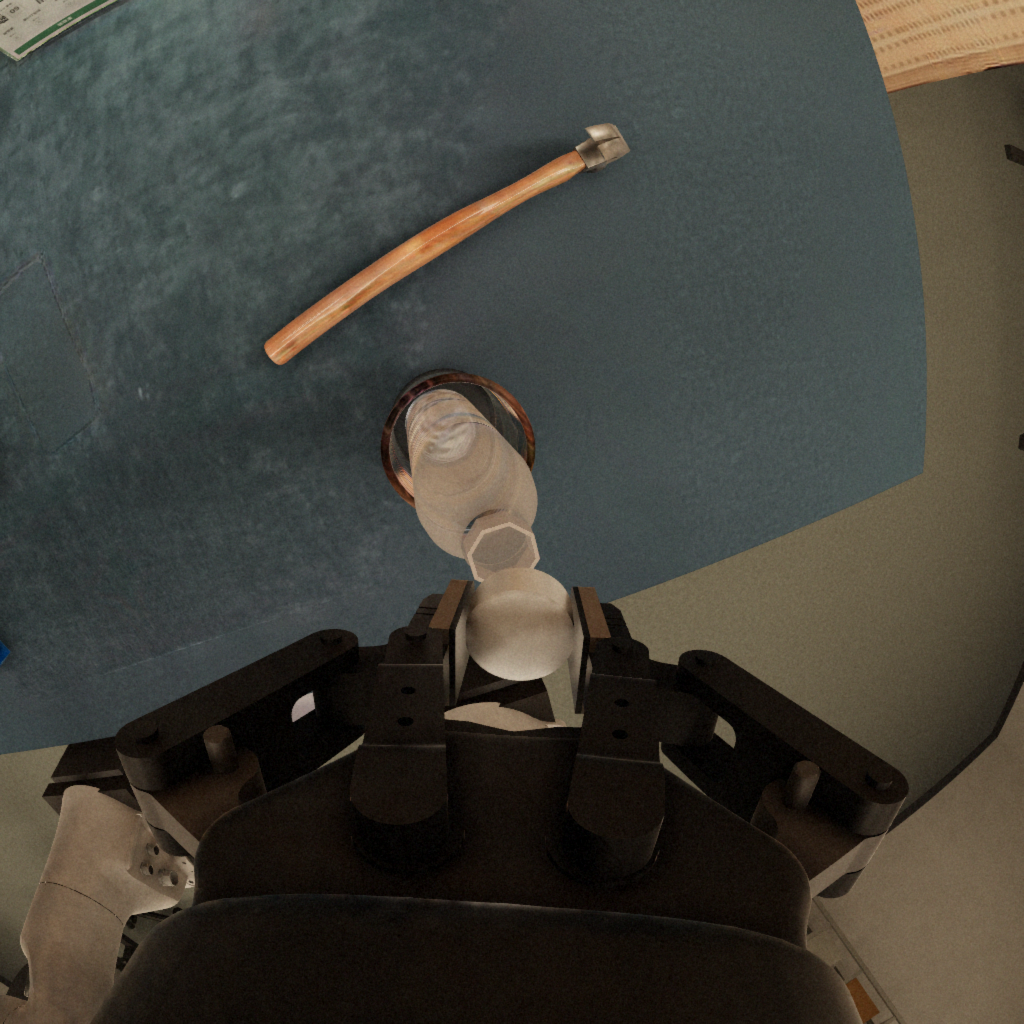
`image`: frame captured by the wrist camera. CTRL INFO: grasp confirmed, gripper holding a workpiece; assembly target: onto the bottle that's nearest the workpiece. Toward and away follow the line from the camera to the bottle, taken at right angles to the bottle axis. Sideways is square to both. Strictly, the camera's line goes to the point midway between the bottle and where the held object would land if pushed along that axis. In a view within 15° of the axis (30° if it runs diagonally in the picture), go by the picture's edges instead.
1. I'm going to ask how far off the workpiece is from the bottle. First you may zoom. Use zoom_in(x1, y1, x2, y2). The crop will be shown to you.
zoom_in(390, 480, 620, 710)
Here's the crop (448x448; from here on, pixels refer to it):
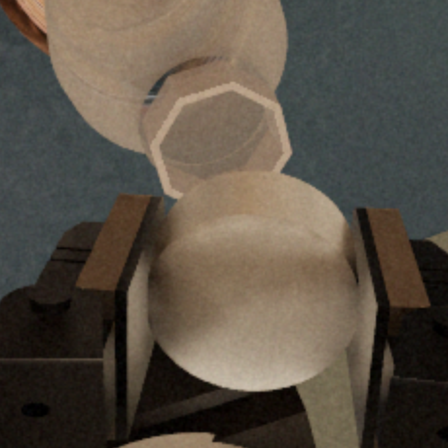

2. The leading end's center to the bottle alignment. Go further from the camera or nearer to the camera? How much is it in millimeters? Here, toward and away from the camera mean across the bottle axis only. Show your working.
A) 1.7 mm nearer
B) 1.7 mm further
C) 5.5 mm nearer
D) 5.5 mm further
Leading end at [255, 259], bottle at [222, 150]
Gap along the axis ≈ 26.4 mm
Pushed straight on, it lands at [220, 181]
Its miss has a component of 27.8 px further from the camera
Scale that way ≈ 5.07 px/mm
Offset = 27.8 / 5.07 = 5.5 mm
Answer: C

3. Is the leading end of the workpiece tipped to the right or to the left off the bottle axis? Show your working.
Leading end at [255, 259]
10 mm back along its center line: [252, 295]
If it were straight, that would be at [271, 294]
The difference has a component of 17.4 px to the left
At about 6.99 px/mm, that's 17.4 / 6.99 = 2.5 mm
Its tail end leans asin(2.5 / 10) = 14° that way, so its leading end points to the right
Answer: right

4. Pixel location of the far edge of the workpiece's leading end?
[289, 335]

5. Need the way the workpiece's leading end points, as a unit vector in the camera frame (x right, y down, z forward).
[0.05, -0.35, 0.93]

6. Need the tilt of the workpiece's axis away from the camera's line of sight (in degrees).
32°

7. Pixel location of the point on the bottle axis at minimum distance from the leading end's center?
[258, 224]

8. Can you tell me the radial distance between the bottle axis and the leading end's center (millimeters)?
6.1 mm
